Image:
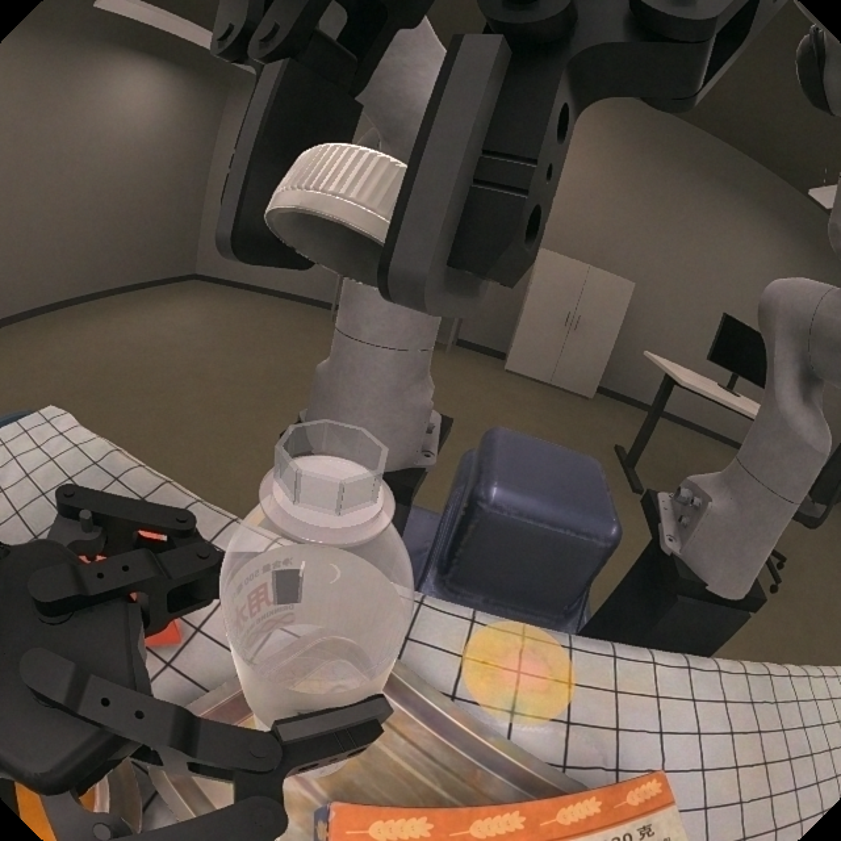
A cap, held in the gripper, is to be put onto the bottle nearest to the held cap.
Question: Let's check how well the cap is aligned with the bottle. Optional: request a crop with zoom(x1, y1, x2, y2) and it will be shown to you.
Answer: zoom(90, 50, 580, 540)
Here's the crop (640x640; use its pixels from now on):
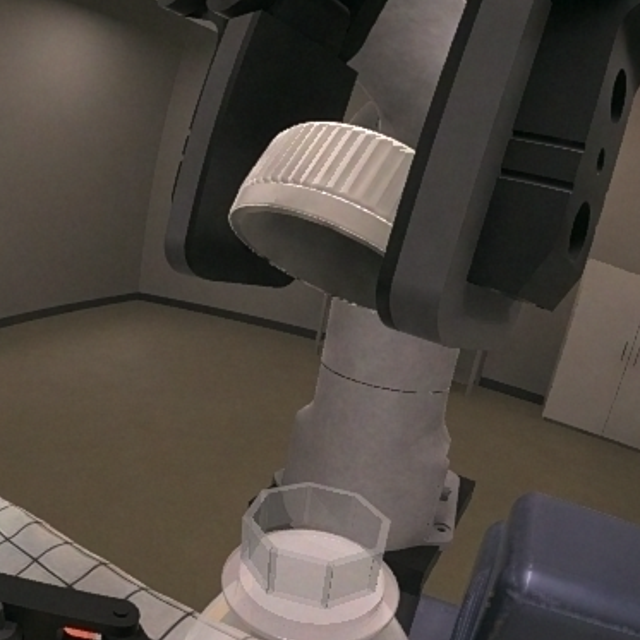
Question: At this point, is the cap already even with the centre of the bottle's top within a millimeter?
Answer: No
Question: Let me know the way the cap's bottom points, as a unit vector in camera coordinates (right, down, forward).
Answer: [-0.41, 0.91, 0.02]
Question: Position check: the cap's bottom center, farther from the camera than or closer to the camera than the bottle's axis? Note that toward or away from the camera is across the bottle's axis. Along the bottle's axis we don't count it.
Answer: Closer
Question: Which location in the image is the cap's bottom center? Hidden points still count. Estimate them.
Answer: (332, 268)
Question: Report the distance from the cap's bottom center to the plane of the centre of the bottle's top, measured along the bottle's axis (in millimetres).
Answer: 39.1 mm
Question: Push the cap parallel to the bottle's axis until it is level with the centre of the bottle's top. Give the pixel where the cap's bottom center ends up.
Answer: (291, 534)
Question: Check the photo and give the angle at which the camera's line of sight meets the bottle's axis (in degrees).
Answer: 57 deg
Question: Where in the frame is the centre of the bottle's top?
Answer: (317, 519)
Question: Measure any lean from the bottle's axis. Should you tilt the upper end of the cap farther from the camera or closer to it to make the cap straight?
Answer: closer
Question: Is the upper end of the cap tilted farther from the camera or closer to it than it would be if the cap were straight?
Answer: farther
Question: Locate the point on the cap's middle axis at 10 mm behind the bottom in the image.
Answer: (368, 203)
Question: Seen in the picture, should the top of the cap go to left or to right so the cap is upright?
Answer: left
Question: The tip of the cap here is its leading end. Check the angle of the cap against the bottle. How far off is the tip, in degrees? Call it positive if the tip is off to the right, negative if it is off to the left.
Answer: -15°
